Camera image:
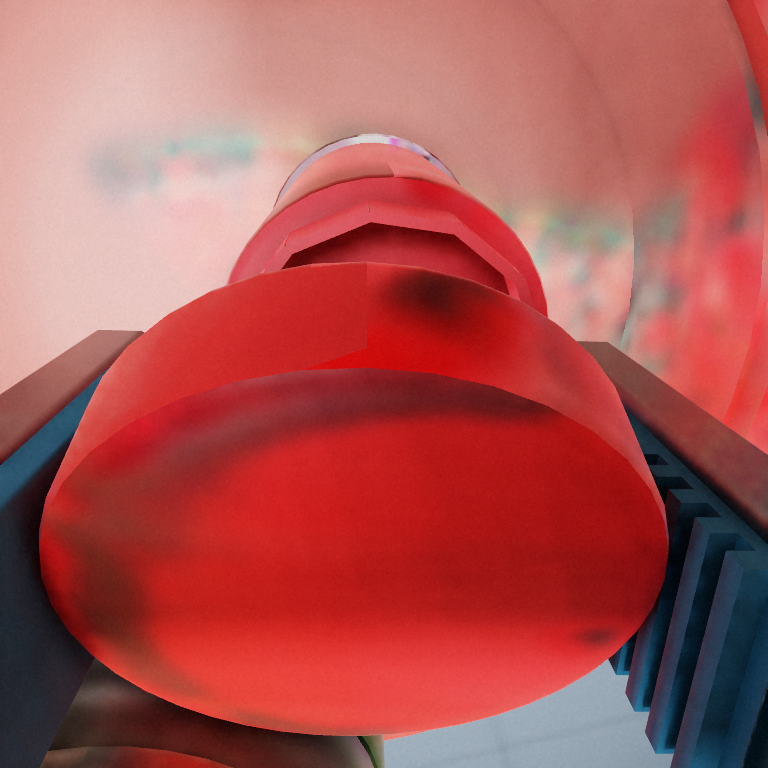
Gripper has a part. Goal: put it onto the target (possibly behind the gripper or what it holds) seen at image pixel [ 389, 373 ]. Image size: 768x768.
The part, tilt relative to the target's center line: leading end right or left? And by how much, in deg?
right, 2 degrees
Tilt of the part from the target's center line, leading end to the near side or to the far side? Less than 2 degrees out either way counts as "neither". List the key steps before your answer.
Leading end at (359, 490)
10 mm back along its center line: (358, 587)
If it were straight, that would be at (360, 562)
The difference has a component of 27.4 px to the far side
At about 10.3 px/mm, that's 27.4 / 10.3 = 2.7 mm
Its rear end leans asin(2.7 / 10) = 16° that way, so its leading end points to the near side
=> near side
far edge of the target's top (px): (396, 506)
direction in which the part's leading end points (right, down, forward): [-0.02, -0.63, 0.78]
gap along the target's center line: 27.0 mm
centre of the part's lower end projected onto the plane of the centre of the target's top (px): (358, 375)
